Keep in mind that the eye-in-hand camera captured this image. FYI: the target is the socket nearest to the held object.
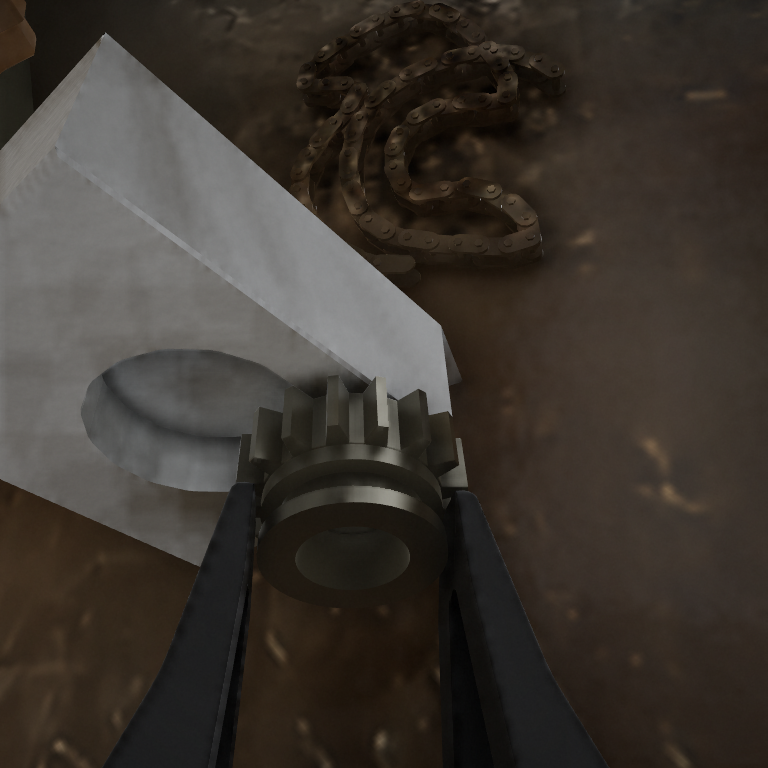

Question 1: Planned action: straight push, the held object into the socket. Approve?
Not yet. Tilt the held object's back end 4° away from the camera, pivoting on its leading end. Move the held object 26.3 mm left and 1.9 mm towards the camera. Then slide it straight in.

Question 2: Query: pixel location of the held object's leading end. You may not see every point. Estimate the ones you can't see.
[351, 452]

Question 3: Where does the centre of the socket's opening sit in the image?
[201, 428]

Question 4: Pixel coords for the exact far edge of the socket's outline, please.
[204, 492]

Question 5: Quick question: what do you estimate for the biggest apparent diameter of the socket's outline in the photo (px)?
234

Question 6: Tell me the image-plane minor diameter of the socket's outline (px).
141

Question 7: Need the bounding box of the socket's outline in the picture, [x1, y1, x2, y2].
[81, 348, 315, 491]

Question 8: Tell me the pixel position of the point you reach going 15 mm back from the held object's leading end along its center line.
[352, 522]

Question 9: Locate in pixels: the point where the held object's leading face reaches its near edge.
[364, 373]

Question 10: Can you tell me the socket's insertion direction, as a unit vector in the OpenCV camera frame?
[-0.04, -0.75, 0.66]

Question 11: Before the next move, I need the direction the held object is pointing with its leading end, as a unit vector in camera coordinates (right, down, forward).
[-0.04, -0.70, 0.71]

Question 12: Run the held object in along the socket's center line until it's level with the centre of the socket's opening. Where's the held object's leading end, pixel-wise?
[351, 443]
